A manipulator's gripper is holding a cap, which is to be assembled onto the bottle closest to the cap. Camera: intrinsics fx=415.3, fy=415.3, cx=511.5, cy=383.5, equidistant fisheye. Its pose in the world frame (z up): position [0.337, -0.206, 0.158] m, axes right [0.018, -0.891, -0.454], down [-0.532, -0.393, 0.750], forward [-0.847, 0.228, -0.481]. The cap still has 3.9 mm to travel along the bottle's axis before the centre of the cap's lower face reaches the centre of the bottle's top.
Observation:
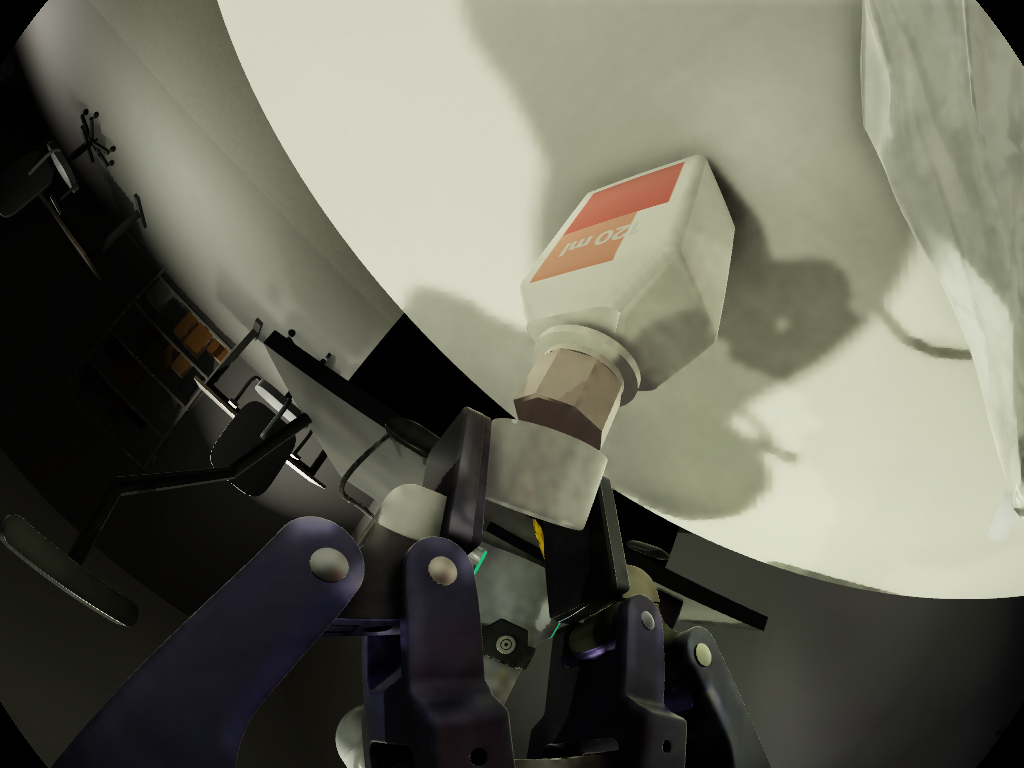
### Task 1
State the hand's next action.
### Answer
Swing the cap's tail end 7° left and 12° closer to the camera, pivoting on its leading end. Shift the cap 2.9 mm closer to the camera. Then push it straight on.

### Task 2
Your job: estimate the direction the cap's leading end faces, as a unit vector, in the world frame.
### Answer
[0.22, 0.11, -0.97]

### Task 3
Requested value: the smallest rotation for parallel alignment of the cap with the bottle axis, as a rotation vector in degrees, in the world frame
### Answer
[-6, 13, 0]

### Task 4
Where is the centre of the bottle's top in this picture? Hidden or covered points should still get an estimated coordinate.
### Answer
[557, 425]

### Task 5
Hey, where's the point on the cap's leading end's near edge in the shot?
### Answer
[557, 430]

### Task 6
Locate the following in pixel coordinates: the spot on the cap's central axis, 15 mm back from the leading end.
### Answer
[528, 500]

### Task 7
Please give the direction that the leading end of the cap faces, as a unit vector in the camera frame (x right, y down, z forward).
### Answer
[0.35, -0.89, 0.31]

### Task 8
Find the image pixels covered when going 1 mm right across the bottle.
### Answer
4.1

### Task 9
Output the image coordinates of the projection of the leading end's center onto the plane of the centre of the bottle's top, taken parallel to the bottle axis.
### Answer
[555, 430]
